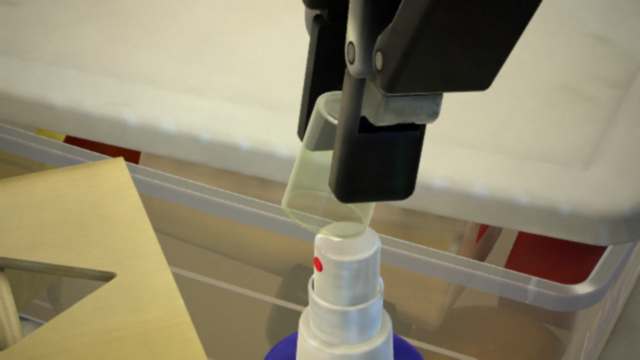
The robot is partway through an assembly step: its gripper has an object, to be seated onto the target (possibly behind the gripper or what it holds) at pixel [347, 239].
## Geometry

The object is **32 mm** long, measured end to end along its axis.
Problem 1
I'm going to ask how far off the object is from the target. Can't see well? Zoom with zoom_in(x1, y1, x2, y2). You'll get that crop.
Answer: zoom_in(220, 130, 430, 340)
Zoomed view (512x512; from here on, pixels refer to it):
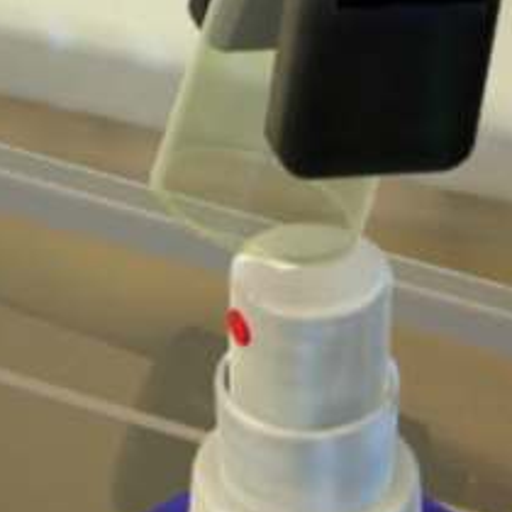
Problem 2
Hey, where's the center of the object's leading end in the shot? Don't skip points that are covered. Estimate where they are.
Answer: (255, 208)
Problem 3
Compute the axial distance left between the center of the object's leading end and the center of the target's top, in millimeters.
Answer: 12.5 mm
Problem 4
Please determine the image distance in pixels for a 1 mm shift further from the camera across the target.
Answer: 5.6
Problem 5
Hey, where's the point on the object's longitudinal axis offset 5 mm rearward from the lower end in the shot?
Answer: (267, 169)
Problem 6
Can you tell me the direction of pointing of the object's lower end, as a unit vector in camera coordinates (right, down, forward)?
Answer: [-0.28, 0.86, 0.44]
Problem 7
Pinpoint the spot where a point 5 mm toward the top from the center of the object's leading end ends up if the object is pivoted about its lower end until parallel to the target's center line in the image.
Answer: (255, 172)
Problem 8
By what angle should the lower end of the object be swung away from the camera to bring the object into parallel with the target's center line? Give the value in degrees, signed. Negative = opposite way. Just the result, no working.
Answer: 10
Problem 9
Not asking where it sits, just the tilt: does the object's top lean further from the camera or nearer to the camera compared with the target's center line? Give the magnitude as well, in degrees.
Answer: Further, 10°
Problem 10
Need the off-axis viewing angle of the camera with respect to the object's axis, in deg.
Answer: 63°
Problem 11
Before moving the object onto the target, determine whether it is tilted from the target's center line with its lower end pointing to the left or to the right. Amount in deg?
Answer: Left, 16°
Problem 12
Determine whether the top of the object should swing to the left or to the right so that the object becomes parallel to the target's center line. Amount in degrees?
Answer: Left, 16°
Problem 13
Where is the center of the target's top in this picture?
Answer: (311, 267)
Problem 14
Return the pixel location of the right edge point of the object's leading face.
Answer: (359, 235)
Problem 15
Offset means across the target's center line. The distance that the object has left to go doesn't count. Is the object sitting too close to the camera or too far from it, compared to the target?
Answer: Too close
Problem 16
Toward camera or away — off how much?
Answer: 5.4 mm toward the camera.
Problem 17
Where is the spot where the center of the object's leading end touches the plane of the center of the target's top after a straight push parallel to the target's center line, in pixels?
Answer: (254, 296)
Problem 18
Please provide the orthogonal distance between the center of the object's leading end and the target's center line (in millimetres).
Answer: 8.3 mm
